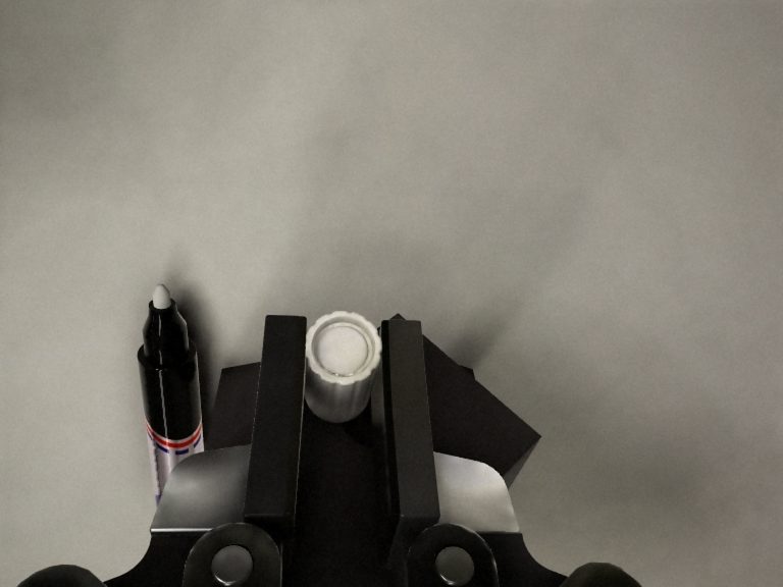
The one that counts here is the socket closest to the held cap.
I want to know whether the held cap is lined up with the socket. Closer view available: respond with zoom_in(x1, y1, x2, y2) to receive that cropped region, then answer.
zoom_in(180, 190, 490, 500)
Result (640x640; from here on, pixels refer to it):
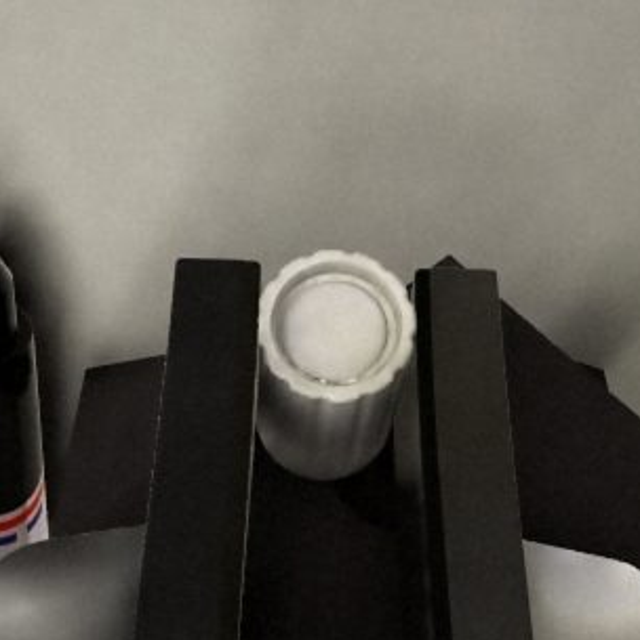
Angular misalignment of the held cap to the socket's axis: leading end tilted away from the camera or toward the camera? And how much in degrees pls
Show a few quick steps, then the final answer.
If it were straight, the held cap would be seen about 31° from end-on
It's seen about 15° from end-on
Its rear end leans 31 - 15 = 16° toward the camera, so its leading end points away from the camera
Answer: away, 16 degrees
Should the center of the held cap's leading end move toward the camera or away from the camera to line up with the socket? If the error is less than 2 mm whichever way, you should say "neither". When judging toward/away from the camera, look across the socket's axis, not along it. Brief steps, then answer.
Leading end at (324, 412), socket at (401, 465)
Gap along the axis ≈ 3.2 mm
Pushed straight in, it lands at (322, 429)
Its miss has a component of 22.8 px away from the camera
Scale that way ≈ 8.83 px/mm
Offset = 22.8 / 8.83 = 2.6 mm
Answer: toward
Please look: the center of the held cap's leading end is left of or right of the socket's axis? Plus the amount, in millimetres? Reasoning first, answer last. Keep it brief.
Leading end at (324, 412), socket at (401, 465)
Gap along the axis ≈ 3.2 mm
Pushed straight in, it lands at (322, 429)
Its miss has a component of 84.8 px left
Scale that way ≈ 10.1 px/mm
Offset = 84.8 / 10.1 = 8.4 mm
Answer: left, 8.4 mm
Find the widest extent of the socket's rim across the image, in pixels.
144 px
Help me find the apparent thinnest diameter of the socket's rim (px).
126 px
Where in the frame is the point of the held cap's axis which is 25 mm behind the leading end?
(335, 332)
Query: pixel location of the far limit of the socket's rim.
(410, 405)
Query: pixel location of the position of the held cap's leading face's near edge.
(311, 479)
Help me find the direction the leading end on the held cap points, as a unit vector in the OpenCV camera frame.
[-0.11, 0.39, 0.91]
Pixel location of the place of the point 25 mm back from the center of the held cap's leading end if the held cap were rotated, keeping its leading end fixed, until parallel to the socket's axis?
(343, 258)
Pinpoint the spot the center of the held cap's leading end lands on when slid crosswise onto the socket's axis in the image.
(405, 449)
